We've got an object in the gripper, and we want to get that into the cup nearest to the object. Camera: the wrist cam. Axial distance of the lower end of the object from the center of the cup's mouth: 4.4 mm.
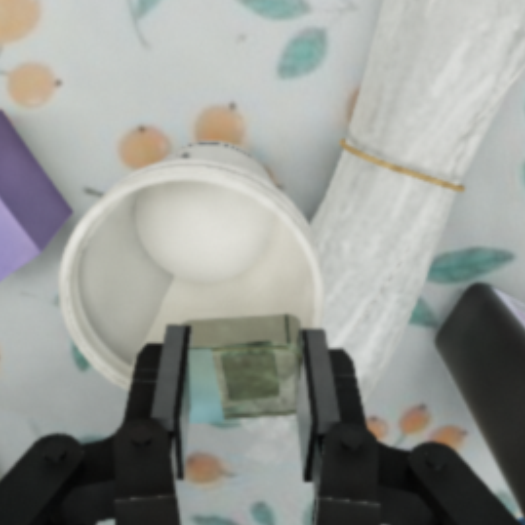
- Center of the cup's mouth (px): (190, 302)
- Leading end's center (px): (243, 351)
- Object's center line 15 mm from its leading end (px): (243, 387)
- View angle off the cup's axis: 25.3°
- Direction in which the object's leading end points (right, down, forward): [-0.05, -0.49, 0.87]
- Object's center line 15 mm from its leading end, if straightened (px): (243, 379)
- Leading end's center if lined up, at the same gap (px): (189, 309)
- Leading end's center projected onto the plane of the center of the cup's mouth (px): (243, 344)
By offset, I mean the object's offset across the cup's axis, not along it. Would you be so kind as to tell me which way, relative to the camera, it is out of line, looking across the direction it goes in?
Away from the camera
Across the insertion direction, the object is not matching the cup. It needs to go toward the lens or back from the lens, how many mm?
Toward the lens, 12 mm.
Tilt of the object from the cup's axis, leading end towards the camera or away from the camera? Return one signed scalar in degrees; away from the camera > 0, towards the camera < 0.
-9.7
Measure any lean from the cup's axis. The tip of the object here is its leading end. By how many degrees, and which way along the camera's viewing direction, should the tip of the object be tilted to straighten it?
9.7° away from the camera
